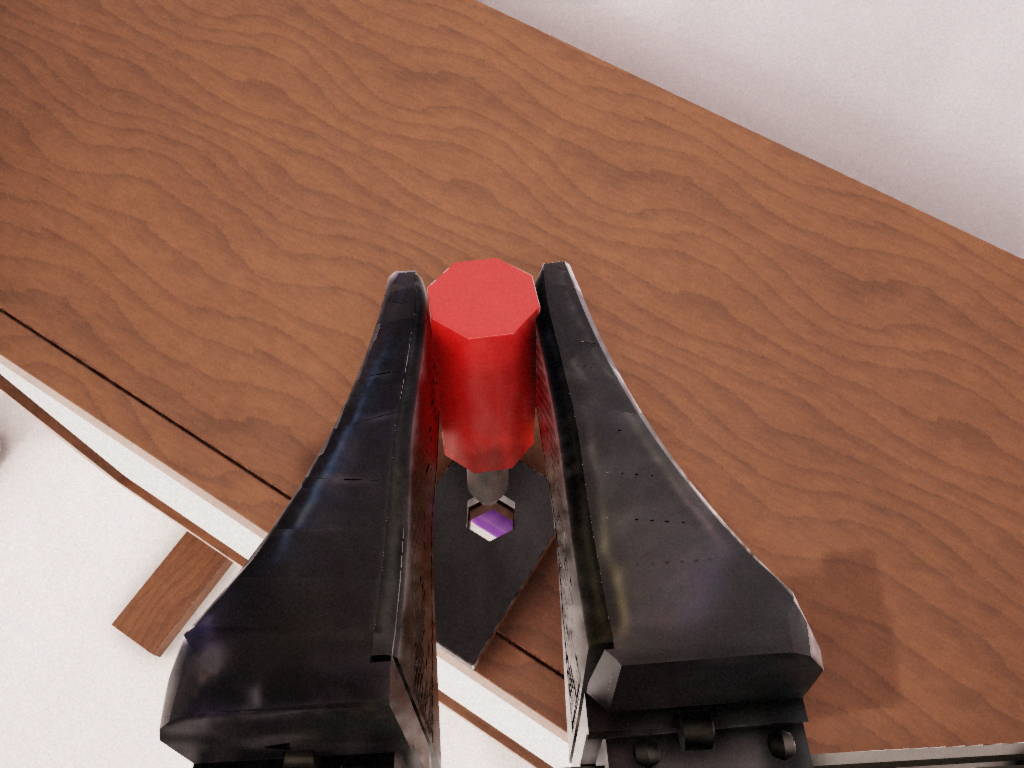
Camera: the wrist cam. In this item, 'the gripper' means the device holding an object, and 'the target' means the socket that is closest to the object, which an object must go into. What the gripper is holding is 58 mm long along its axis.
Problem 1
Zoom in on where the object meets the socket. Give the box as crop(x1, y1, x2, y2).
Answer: crop(350, 410, 560, 620)
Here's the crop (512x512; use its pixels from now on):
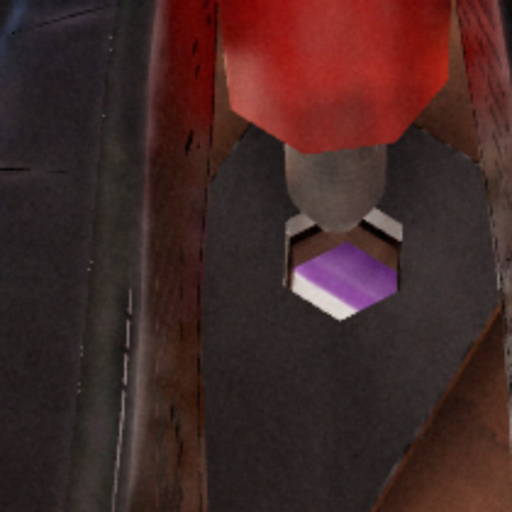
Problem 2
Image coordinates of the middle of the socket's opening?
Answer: (343, 255)
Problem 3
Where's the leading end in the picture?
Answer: (337, 212)
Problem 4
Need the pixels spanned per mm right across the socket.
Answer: 12.1
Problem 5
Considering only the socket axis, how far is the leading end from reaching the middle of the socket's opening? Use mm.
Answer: 2.0 mm
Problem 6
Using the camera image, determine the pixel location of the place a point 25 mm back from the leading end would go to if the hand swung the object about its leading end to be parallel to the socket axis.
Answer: (335, 108)
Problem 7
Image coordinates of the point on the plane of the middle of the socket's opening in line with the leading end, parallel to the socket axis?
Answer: (337, 219)
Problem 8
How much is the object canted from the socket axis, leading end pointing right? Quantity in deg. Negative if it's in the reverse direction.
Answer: 0
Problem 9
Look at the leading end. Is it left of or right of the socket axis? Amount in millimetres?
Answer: Left, 0.5 mm
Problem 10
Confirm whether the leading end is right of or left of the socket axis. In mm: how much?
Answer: Left, 0.5 mm
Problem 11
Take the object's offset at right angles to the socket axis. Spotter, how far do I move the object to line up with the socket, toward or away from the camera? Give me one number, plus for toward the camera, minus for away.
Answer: +3.1 mm
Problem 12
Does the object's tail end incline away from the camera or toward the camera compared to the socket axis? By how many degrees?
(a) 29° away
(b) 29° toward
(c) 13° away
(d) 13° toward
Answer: c
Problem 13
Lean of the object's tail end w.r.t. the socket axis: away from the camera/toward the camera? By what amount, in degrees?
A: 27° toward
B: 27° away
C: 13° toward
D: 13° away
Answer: D
